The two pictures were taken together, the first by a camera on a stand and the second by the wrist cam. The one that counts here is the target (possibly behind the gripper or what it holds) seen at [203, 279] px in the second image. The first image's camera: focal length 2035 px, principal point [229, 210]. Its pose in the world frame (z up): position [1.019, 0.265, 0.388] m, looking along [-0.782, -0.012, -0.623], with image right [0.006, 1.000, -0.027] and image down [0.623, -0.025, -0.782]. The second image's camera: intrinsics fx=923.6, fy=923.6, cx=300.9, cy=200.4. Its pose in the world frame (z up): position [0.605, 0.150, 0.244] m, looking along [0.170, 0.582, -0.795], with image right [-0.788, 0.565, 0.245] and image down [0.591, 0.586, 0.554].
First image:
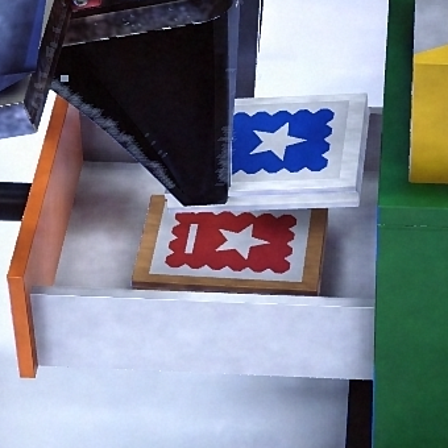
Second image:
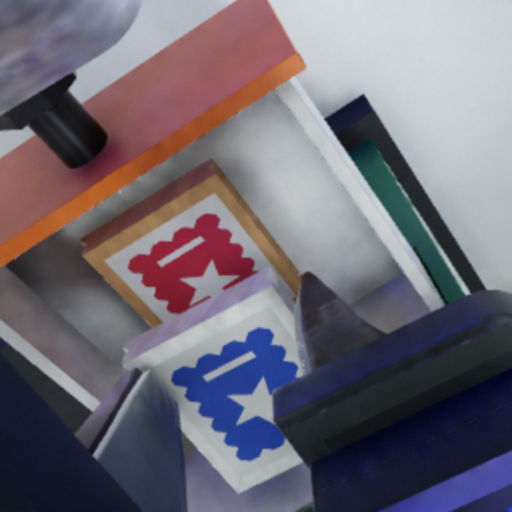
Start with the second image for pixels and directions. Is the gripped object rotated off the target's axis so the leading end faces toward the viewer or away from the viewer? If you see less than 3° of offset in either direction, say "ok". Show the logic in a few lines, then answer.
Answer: Leading end at [251, 376]
10 mm back along its center line: [256, 412]
If it were straight, that would be at [262, 414]
The difference has a component of 3.4 px toward the viewer
At about 3.65 px/mm, that's 3.4 / 3.65 = 0.9 mm
Its rear end leans asin(0.9 / 10) = 5° that way, so its leading end points away from the viewer
So: Away
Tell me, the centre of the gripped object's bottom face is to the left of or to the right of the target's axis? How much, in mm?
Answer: Right, 4.2 mm
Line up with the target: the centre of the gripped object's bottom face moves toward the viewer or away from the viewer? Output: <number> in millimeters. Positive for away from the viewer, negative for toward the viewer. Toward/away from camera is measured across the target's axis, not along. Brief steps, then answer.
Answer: The second image: leading end at [251, 376], target at [203, 279]
The first image: leading end at [271, 162], target at [231, 241]
Let g be the gap along the axis, d the offset away from the second image's camera, and s the offset to the right in the second image
s ≈ 4.2 mm
In the second image it looks 20.5 mm out along the axis: 0.64 g + 0.77 d - 0.01 s = 20.5
In the first image it looks 17.0 mm out along the axis: 0.77 g - 0.3 d + 0.56 s = 17.0
Solving: g = 22.2 mm, d = 8.2 mm
So: -8.2
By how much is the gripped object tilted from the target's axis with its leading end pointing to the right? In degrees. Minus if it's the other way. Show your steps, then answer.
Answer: Leading end at [251, 376]
10 mm back along its center line: [256, 412]
If it were straight, that would be at [262, 414]
The difference has a component of 5.8 px to the left
At about 5.43 px/mm, that's 5.8 / 5.43 = 1.1 mm
Its rear end leans asin(1.1 / 10) = 6° that way, so its leading end points to the right
So: 6
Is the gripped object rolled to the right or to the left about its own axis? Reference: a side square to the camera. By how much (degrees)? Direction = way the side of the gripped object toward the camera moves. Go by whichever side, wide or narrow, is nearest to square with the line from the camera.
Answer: Left, 25°
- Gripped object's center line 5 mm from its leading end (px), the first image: [267, 145]
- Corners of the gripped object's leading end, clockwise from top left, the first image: [188, 120], [370, 112], [359, 207], [168, 214]
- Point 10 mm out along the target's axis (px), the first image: [230, 206]
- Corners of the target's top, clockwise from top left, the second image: [80, 255], [217, 172], [313, 301], [191, 372]
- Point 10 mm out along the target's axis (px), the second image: [211, 311]
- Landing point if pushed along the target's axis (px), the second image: [230, 303]
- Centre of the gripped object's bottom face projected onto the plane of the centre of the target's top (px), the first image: [272, 240]
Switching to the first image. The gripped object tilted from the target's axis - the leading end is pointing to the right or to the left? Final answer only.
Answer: Right
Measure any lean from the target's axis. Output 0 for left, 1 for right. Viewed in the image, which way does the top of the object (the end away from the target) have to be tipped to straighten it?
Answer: 1
